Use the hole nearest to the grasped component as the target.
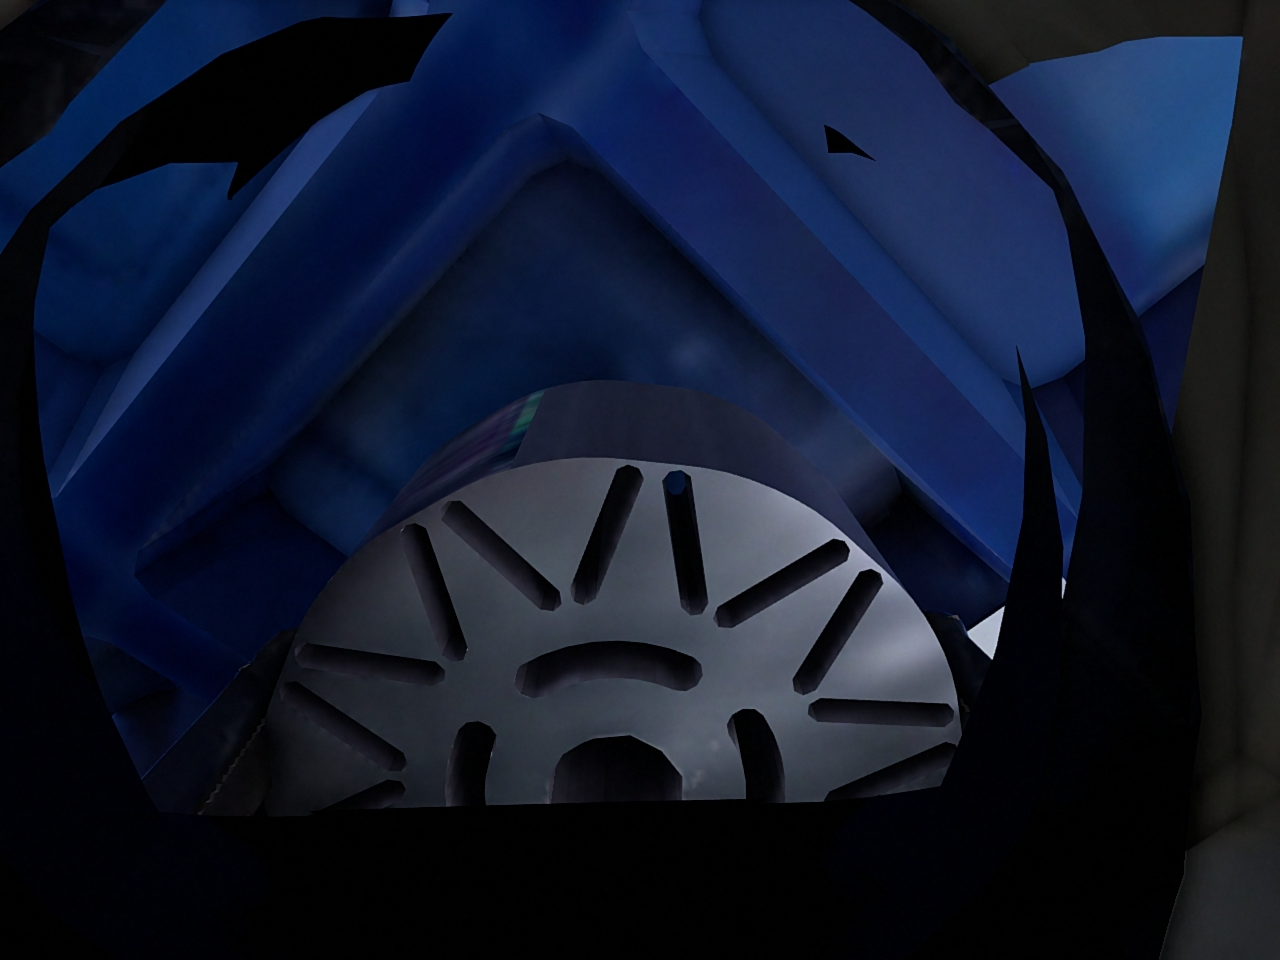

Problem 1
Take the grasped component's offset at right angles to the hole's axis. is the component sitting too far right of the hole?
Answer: yes

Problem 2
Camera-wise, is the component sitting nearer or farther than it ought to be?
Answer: nearer

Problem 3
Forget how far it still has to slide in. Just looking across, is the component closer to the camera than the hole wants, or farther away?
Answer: closer

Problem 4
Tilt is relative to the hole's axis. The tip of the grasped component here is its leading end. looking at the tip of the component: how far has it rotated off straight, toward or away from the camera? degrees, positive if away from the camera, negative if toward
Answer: +11°

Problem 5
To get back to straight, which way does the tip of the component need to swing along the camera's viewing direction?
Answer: Toward the camera
